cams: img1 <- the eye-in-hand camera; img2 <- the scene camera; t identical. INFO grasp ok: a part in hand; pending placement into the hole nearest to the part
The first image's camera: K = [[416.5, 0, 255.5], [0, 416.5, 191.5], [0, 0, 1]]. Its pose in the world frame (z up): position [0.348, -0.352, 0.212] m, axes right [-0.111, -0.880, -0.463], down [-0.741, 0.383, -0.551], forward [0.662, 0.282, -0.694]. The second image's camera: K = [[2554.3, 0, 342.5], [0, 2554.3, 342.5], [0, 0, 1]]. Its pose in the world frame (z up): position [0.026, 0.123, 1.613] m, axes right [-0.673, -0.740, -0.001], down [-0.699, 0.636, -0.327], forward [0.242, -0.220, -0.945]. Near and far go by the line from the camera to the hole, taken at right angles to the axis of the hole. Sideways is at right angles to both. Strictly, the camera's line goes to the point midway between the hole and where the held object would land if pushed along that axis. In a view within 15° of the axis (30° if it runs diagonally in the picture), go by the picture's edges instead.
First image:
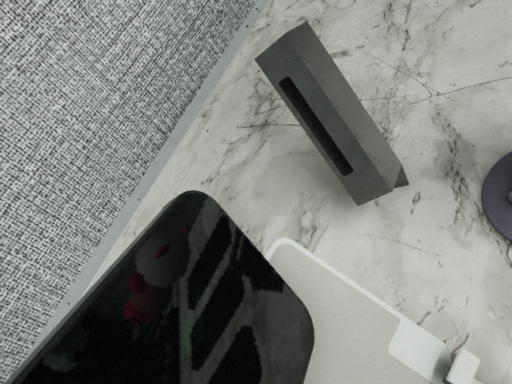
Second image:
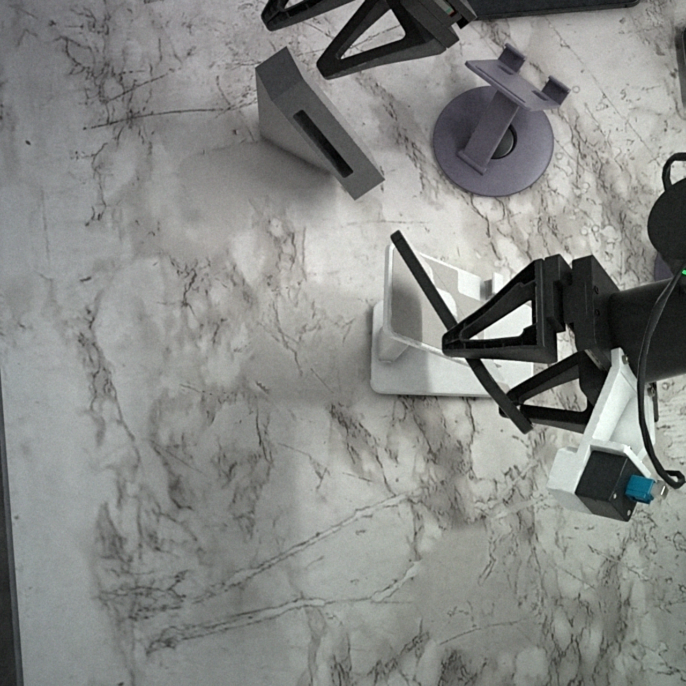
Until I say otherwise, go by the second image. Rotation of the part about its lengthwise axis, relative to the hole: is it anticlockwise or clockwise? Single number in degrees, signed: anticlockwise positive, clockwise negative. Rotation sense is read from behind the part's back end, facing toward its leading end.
-1
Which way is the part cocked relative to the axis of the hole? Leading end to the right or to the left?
left
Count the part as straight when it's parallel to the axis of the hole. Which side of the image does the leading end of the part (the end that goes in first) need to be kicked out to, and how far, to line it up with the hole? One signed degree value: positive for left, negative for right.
-3°
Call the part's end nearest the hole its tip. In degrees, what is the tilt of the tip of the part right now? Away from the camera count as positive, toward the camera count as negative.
-4°
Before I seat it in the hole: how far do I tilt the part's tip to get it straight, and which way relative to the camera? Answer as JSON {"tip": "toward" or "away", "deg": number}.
{"tip": "away", "deg": 4}
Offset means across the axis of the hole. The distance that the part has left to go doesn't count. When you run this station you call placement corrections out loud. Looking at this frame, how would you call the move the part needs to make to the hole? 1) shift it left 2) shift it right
1
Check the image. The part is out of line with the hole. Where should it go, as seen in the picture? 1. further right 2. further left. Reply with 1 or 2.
2
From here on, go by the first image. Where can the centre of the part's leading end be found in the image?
(255, 256)
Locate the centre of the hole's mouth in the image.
(316, 127)
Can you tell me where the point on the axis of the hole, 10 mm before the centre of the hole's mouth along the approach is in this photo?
(311, 134)
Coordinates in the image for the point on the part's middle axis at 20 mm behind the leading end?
(234, 297)
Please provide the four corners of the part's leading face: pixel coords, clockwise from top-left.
(194, 199), (209, 190), (312, 310), (296, 314)
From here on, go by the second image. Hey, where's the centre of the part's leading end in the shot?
(413, 255)
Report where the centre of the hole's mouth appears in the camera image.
(323, 144)
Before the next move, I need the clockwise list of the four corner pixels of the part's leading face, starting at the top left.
(388, 234), (398, 227), (437, 275), (427, 282)
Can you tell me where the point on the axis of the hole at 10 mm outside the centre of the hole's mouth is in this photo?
(327, 153)
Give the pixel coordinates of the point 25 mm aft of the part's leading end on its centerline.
(429, 280)
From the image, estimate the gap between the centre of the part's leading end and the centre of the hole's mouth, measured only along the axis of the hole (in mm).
130.4 mm
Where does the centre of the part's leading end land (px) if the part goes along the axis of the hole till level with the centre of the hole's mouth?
(349, 135)
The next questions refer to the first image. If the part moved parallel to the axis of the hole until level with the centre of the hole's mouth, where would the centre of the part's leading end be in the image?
(346, 122)
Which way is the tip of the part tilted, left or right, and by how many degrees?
Left, 5 degrees
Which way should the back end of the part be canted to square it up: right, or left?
It should be canted left.
